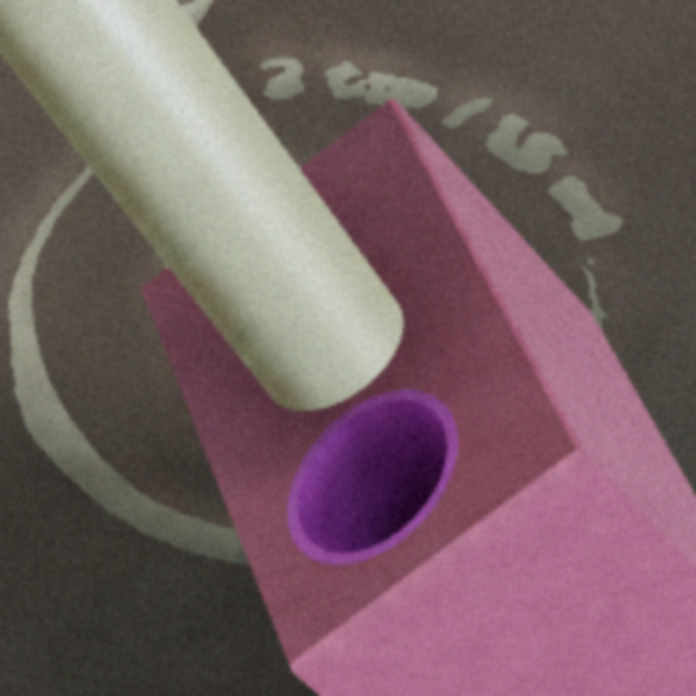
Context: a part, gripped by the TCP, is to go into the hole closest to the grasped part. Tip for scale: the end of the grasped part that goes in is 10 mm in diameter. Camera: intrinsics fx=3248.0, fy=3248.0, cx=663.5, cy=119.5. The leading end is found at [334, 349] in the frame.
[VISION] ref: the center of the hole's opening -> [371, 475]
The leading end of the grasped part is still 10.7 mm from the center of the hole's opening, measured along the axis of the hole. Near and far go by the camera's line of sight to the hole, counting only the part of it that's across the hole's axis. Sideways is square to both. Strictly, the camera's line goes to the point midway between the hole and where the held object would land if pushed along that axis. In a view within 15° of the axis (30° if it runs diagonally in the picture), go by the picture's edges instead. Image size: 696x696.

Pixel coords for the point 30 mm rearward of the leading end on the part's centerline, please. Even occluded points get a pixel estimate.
[86, 24]

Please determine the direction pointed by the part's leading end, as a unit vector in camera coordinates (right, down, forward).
[0.42, 0.68, 0.61]

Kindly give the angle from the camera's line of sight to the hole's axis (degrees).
49°

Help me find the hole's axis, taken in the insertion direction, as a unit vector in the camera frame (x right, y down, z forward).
[0.49, 0.59, 0.64]

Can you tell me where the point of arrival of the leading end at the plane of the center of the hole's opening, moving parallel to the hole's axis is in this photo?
[424, 437]

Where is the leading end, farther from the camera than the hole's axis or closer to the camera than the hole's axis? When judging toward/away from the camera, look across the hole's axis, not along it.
Closer

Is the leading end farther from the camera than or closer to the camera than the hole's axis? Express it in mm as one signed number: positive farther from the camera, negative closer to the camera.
-1
